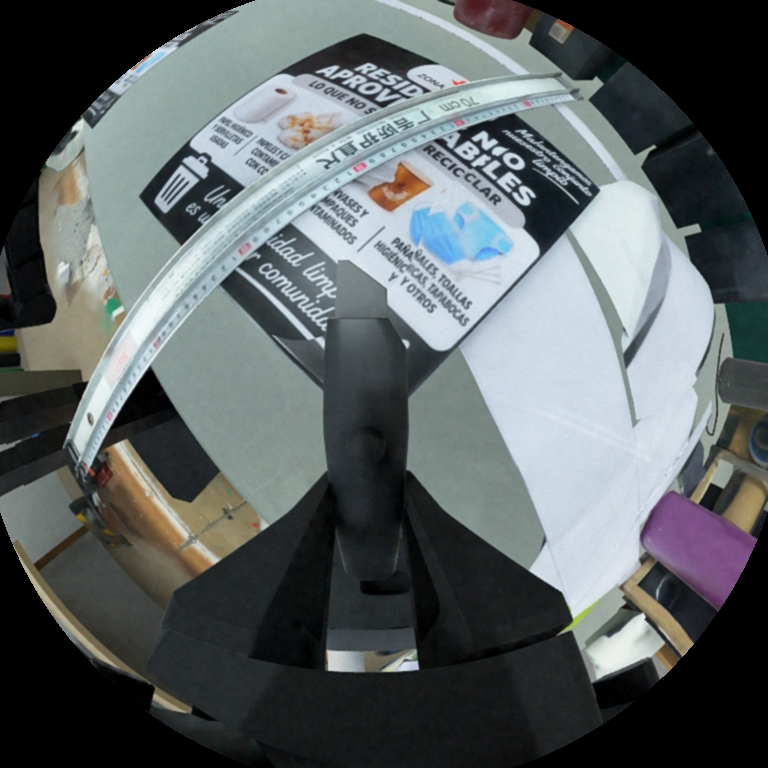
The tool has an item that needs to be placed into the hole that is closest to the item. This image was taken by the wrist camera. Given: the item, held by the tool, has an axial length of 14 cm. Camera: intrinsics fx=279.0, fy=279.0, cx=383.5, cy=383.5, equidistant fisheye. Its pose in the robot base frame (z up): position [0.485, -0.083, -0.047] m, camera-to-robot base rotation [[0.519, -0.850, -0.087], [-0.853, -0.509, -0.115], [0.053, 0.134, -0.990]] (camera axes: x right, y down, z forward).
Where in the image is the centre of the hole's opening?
(385, 582)

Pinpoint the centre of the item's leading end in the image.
(370, 572)

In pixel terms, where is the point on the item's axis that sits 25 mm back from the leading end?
(369, 546)

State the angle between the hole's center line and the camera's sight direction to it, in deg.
42

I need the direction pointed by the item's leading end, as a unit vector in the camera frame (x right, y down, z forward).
[-0.02, 0.93, 0.36]

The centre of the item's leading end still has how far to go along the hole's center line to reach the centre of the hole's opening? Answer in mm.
16.0 mm

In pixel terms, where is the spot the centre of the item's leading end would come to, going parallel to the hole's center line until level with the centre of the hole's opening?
(370, 591)

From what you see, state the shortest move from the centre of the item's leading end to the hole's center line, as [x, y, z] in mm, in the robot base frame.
[4.4, -7.4, -6.7]

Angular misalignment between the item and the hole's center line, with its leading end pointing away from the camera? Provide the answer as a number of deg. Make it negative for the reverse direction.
14

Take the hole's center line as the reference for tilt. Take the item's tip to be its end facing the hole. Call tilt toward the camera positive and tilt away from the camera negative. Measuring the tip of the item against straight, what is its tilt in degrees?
-14°

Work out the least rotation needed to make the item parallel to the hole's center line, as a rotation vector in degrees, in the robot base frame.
[-7, 12, 0]

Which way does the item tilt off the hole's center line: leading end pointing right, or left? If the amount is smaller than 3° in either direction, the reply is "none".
none

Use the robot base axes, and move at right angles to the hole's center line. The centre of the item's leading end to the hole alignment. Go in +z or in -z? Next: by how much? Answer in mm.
6.7 mm -z

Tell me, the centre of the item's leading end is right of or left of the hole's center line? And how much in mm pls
8.3 mm left

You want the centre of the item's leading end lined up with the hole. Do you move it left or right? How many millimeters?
8.3 mm right

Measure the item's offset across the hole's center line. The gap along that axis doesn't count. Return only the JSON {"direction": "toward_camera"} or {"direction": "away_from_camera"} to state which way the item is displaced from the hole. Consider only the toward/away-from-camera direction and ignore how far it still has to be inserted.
{"direction": "toward_camera"}

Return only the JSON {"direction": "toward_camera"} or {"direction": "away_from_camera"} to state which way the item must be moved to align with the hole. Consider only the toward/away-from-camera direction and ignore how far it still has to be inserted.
{"direction": "away_from_camera"}
